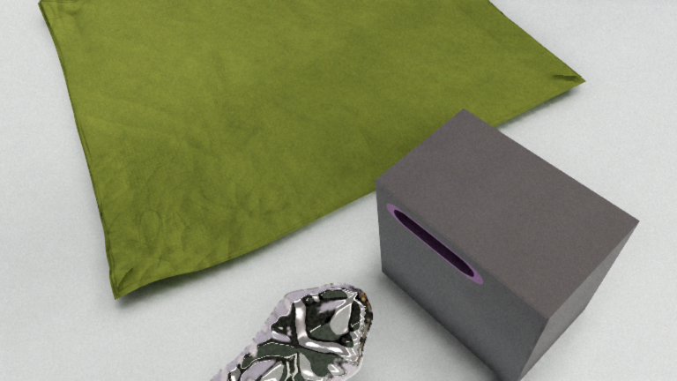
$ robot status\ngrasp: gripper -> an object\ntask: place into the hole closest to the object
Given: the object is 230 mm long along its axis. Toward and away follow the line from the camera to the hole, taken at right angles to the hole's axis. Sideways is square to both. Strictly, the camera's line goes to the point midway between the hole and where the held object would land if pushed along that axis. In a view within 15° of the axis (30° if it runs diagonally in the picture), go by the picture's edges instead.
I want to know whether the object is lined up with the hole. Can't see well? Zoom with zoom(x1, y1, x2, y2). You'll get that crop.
zoom(190, 11, 560, 381)
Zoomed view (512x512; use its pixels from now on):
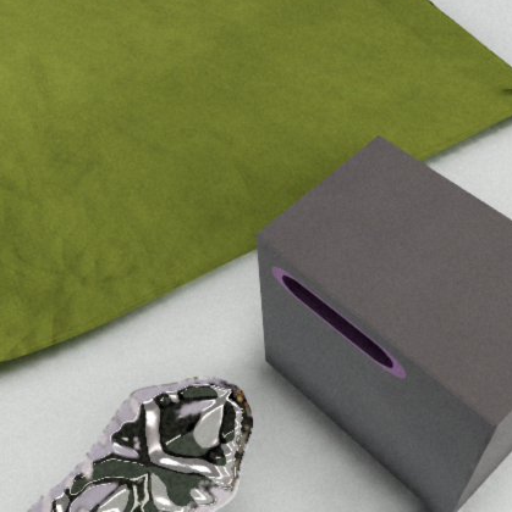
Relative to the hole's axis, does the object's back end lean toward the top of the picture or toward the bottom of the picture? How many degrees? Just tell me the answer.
1.1° down
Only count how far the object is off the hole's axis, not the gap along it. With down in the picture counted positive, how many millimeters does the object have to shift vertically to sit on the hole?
2.2 mm
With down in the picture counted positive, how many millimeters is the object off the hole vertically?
-2.2 mm
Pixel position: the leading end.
[238, 389]
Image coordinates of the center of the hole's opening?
[334, 319]
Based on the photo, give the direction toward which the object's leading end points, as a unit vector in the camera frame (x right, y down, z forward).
[0.73, -0.61, 0.31]
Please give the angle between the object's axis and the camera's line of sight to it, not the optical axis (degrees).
76.6
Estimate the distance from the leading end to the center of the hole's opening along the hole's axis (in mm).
22.2
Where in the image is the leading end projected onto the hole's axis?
[247, 398]
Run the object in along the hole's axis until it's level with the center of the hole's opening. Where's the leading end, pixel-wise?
[326, 311]
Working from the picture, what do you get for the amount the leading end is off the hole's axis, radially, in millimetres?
2.2
